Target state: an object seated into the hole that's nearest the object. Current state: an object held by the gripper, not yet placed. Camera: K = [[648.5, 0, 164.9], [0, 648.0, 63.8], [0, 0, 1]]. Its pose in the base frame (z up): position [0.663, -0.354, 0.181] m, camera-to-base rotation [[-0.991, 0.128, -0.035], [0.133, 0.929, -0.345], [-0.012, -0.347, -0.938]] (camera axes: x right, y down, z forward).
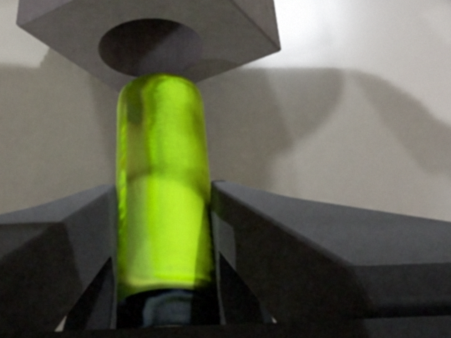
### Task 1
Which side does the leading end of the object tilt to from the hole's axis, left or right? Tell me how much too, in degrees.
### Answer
1° left
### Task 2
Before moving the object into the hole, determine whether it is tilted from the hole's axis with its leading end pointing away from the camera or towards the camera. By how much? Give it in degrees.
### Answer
6° away
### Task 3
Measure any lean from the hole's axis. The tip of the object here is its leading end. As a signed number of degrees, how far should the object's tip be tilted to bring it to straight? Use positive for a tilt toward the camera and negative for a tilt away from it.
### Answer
+6°
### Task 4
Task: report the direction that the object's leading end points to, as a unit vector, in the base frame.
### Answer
[-0.09, -0.94, -0.33]
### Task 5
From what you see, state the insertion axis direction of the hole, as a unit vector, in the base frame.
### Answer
[-0.10, -0.97, -0.22]
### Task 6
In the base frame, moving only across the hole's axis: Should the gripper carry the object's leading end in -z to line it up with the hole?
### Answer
no
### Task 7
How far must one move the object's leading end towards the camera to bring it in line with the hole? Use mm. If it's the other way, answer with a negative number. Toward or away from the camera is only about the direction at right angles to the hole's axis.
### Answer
4.8
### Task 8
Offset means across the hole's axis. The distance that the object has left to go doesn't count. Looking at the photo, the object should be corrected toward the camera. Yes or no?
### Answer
Yes
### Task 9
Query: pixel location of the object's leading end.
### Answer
(160, 95)
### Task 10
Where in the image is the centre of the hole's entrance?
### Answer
(151, 50)
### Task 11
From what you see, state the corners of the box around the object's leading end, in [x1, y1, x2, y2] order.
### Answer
[118, 69, 201, 119]
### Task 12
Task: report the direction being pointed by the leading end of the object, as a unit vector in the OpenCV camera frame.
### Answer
[-0.03, -0.77, 0.63]
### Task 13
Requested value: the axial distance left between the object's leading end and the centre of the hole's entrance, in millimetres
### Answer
8.1
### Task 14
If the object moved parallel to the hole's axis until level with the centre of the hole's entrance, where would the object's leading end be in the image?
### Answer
(159, 62)
